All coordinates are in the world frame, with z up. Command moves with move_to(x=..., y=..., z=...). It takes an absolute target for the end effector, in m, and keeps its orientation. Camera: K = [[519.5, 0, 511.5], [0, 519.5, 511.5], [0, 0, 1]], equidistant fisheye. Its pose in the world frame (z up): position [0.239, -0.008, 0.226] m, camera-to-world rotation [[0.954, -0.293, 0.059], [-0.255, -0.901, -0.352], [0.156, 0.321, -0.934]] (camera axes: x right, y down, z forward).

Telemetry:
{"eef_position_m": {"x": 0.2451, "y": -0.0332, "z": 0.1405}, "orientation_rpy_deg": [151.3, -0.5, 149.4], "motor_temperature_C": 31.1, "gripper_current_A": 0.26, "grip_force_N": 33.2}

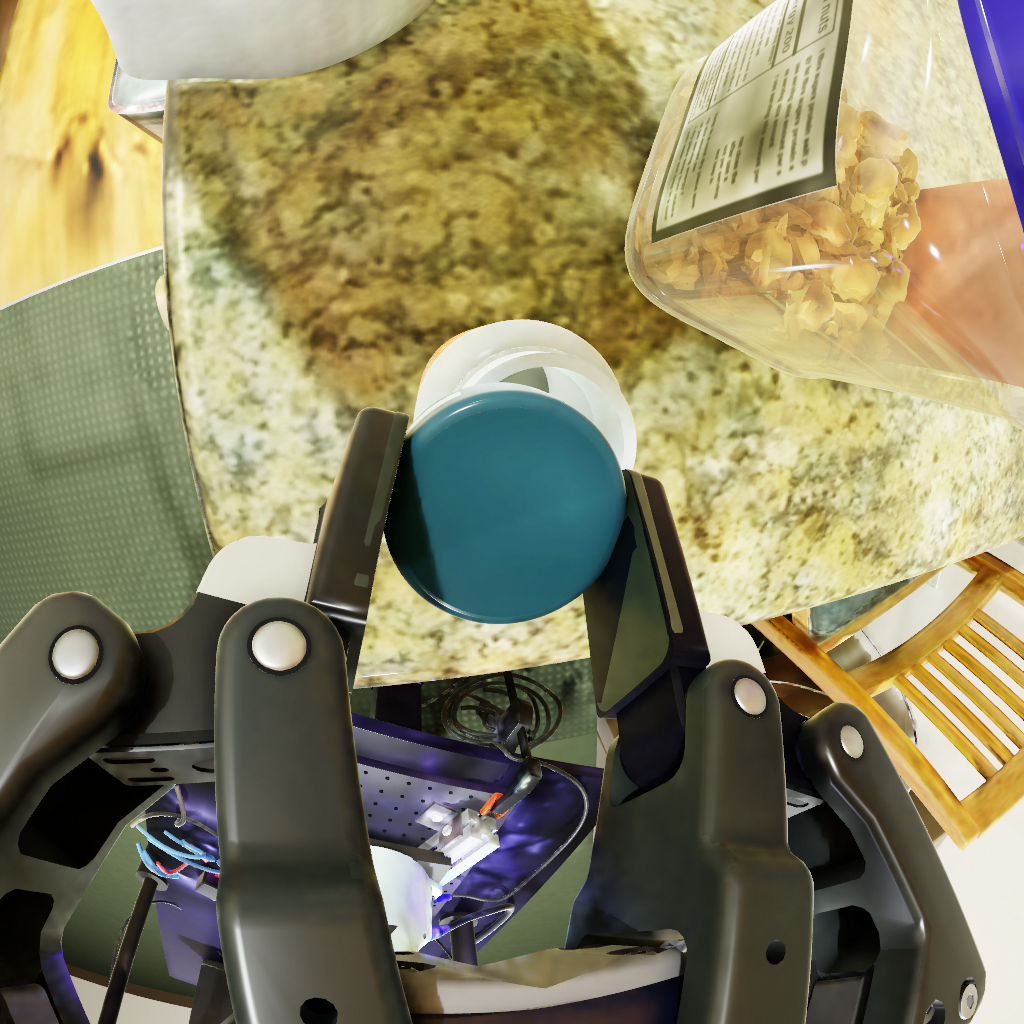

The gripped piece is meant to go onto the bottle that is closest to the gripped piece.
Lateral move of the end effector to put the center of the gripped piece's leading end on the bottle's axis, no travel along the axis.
move_to(x=0.2561, y=-0.0298, z=0.1405)
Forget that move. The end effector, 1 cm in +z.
move_to(x=0.2451, y=-0.0332, z=0.1505)
